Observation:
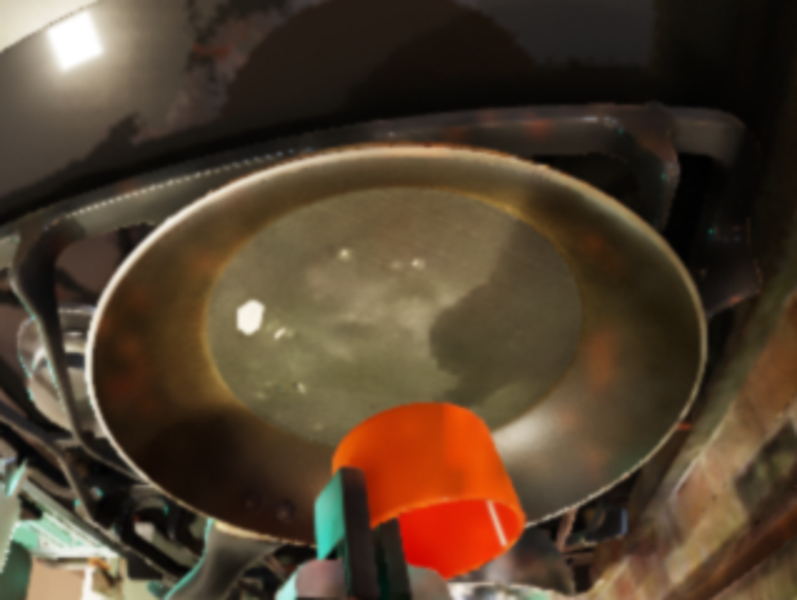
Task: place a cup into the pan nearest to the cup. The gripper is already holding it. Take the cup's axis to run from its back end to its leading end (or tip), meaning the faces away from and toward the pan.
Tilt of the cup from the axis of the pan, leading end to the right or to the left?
left
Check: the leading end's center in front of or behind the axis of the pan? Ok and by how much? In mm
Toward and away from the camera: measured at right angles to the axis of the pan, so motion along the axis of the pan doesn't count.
0.4 mm in front
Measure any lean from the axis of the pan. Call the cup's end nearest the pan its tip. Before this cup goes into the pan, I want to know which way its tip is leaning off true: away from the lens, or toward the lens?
Away from the lens
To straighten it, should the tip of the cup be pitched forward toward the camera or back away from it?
The tip should be pitched forward toward the camera.
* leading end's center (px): (410,450)
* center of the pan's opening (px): (399,440)
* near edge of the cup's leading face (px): (405,400)
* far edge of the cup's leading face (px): (414,490)
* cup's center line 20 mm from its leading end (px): (424,503)
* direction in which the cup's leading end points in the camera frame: [-0.24, -0.72, 0.65]
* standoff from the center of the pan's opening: 4.5 mm
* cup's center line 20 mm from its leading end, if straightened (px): (415,507)
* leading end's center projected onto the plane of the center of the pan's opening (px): (409,438)
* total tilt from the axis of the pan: 9°
